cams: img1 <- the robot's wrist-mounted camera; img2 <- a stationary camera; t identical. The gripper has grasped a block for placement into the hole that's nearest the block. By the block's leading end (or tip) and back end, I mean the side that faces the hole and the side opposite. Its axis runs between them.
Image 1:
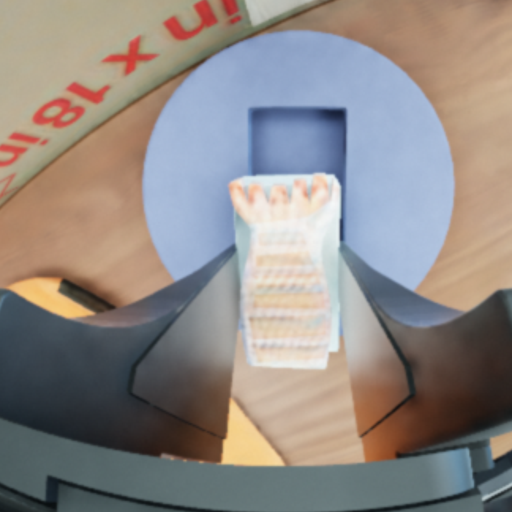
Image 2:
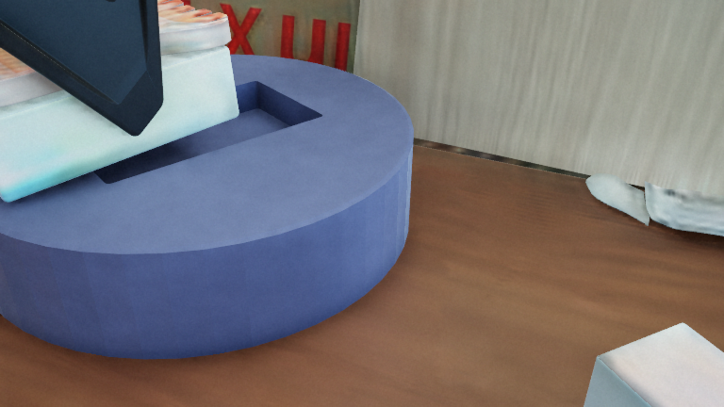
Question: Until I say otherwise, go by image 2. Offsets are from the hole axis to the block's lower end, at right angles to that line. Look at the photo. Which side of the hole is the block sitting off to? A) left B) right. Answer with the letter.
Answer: A
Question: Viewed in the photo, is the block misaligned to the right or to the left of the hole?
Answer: Left
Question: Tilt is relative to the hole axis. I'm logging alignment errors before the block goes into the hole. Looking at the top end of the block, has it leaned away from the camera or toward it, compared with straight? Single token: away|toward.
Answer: toward
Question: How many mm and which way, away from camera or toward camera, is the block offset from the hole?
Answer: 6.5 mm toward the camera.
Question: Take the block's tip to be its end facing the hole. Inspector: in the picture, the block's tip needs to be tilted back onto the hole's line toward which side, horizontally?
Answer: Left
